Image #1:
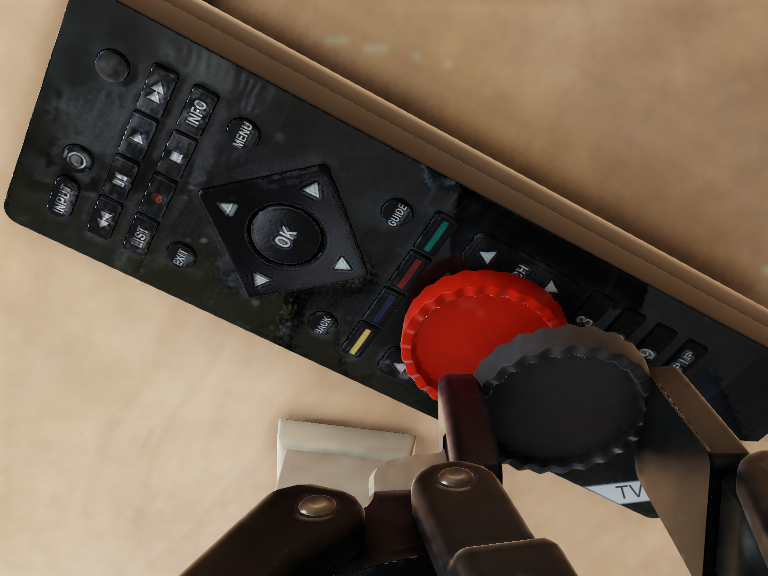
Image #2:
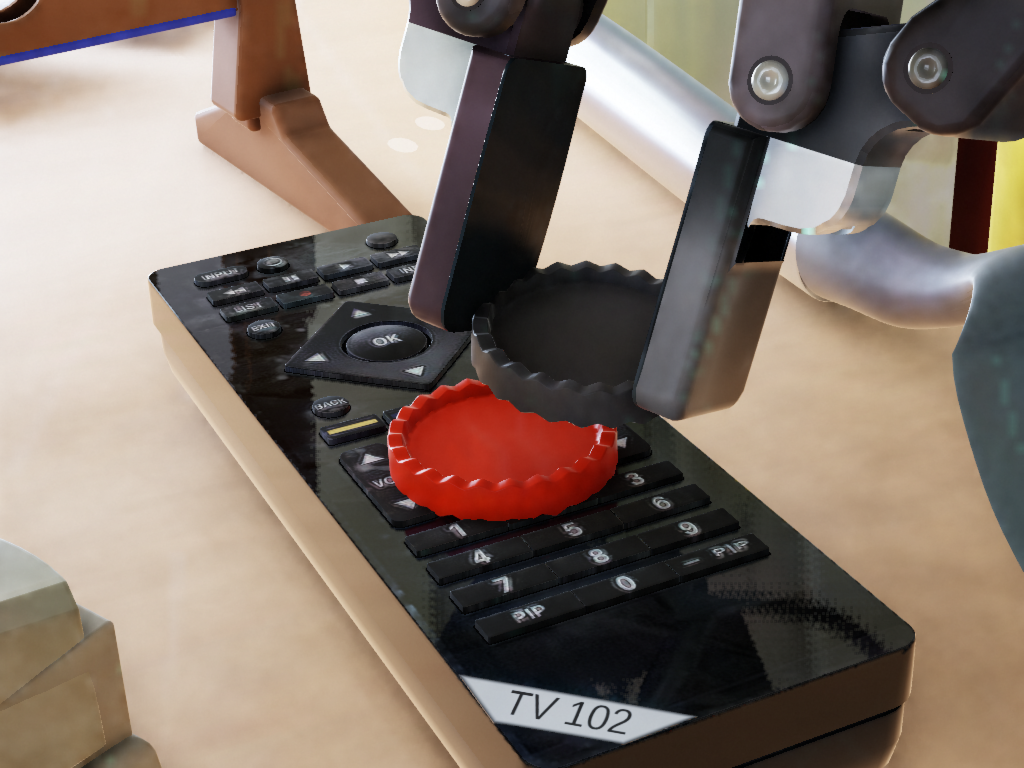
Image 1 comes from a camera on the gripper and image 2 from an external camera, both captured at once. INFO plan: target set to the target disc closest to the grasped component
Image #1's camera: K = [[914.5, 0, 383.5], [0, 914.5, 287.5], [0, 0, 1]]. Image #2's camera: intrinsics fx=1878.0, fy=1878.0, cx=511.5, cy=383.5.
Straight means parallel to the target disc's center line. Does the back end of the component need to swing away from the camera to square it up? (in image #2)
Yes

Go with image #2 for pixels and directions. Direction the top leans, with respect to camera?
Toward the camera.

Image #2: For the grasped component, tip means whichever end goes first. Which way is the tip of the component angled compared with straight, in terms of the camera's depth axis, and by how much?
Away from the camera, 6°

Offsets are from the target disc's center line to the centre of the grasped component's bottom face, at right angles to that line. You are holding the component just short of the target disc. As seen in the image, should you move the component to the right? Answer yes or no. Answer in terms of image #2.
No

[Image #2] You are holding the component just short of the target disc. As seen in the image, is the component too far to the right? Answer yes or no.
Yes

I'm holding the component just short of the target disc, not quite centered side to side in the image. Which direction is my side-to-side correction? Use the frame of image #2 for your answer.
Leftward.

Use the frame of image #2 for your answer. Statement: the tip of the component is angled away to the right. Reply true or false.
false

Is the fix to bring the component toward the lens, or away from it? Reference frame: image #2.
Away from the lens, 4.5 mm.

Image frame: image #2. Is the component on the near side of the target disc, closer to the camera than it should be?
Yes
